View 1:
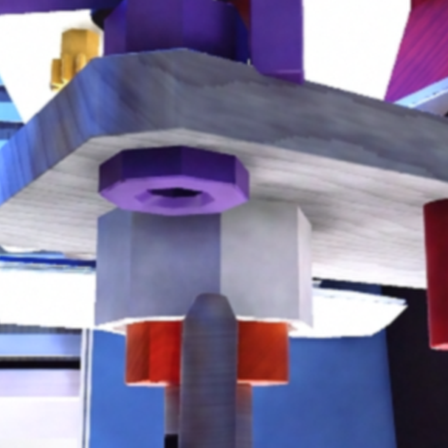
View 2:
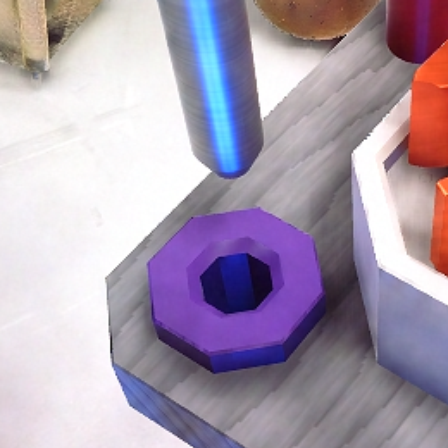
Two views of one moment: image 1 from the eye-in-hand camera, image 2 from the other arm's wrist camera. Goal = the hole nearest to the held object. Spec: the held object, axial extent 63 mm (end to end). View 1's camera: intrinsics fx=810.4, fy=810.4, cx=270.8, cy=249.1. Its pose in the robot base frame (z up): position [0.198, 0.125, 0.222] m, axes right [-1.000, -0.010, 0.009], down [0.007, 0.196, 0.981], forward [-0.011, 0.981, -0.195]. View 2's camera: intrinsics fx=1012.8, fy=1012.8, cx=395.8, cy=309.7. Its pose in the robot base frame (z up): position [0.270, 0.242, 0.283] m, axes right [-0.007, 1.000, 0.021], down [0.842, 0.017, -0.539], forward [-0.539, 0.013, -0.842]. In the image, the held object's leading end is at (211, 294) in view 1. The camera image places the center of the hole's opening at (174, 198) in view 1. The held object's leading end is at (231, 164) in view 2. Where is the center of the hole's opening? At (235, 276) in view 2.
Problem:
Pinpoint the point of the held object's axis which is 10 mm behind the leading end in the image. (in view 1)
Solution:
(209, 374)

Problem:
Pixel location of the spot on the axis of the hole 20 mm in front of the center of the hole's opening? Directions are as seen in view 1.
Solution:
(172, 353)

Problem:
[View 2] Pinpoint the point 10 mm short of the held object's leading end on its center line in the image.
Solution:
(218, 92)

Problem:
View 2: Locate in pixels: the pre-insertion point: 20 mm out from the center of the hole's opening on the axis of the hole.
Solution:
(209, 149)

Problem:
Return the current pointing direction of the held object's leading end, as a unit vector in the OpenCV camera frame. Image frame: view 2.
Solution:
[-0.02, 0.52, 0.85]

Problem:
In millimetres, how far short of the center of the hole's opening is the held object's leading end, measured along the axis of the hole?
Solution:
12.5 mm

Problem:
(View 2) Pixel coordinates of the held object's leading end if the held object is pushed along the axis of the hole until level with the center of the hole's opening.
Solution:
(244, 240)

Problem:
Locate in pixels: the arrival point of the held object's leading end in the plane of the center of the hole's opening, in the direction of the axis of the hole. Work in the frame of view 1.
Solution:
(211, 199)

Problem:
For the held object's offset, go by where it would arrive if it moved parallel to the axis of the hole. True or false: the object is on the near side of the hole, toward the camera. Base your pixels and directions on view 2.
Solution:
False

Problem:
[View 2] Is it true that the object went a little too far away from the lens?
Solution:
Yes

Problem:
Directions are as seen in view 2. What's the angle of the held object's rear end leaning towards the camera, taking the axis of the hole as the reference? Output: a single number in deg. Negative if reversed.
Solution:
1.2

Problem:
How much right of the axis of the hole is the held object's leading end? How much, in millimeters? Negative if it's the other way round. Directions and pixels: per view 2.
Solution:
1.7

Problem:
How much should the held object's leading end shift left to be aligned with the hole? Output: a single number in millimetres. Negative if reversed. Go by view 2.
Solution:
1.7

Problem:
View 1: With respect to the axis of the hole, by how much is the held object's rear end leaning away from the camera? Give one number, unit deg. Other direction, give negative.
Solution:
0.2
